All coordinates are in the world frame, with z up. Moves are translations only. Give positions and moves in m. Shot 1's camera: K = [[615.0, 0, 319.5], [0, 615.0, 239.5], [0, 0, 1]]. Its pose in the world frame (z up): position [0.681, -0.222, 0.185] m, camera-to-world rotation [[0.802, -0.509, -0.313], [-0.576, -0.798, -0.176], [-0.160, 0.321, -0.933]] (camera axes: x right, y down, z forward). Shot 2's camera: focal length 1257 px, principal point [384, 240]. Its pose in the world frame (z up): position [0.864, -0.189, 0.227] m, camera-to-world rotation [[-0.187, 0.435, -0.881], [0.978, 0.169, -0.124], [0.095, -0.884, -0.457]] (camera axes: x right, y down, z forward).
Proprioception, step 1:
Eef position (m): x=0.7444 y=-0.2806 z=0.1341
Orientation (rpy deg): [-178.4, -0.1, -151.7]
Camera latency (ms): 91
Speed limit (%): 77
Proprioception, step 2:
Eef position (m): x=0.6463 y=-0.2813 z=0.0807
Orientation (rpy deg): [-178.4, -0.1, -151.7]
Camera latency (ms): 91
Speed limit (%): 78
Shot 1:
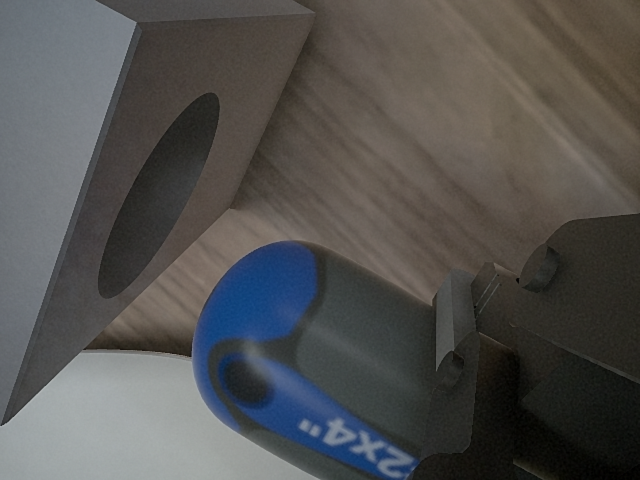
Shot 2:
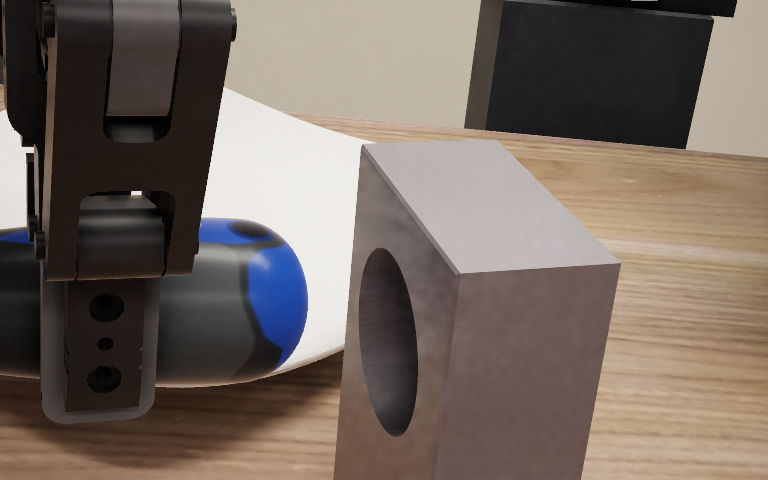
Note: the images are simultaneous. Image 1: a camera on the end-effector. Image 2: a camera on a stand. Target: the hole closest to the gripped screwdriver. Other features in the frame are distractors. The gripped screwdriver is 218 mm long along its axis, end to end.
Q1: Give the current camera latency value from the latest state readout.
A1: 91 ms

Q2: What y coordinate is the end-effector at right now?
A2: -0.2813

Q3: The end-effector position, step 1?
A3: x=0.7444 y=-0.2806 z=0.1341

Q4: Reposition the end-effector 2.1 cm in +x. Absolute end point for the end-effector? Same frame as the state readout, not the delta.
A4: x=0.6673 y=-0.2813 z=0.0807

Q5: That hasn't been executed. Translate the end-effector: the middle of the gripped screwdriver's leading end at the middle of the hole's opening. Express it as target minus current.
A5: x=0.0017 y=0.0201 z=-0.0058
